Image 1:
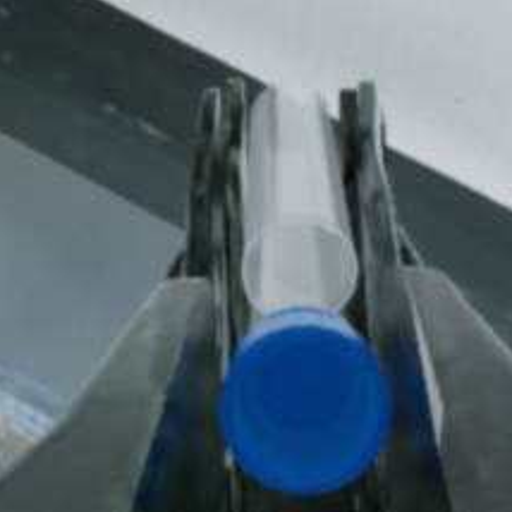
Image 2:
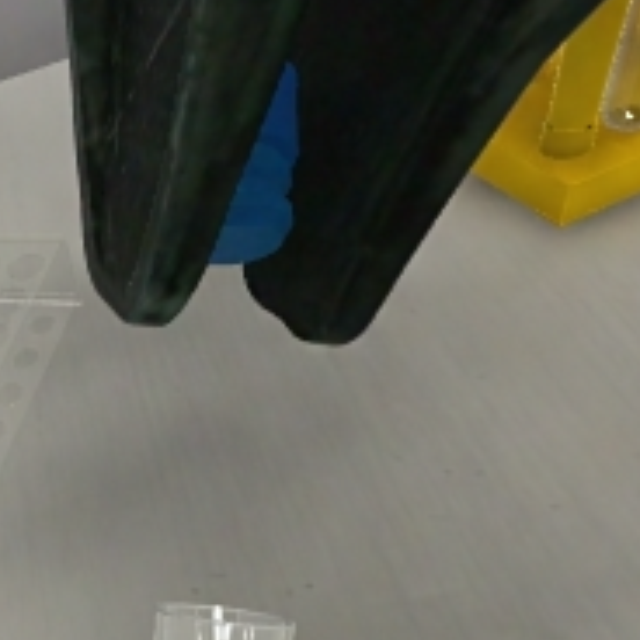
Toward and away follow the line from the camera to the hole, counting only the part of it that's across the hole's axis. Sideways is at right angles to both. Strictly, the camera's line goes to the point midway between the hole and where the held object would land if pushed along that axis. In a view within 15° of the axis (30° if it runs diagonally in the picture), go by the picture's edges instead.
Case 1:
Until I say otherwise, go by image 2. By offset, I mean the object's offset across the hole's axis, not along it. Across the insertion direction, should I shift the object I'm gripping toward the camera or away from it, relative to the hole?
I should shift it toward the camera.
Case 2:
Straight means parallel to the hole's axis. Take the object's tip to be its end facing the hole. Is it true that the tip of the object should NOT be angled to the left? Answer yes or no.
no
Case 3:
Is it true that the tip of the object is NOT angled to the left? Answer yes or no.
yes
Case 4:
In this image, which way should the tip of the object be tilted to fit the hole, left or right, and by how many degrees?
Left, 5.4 degrees
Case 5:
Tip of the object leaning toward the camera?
Yes
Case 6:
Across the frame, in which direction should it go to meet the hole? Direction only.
right
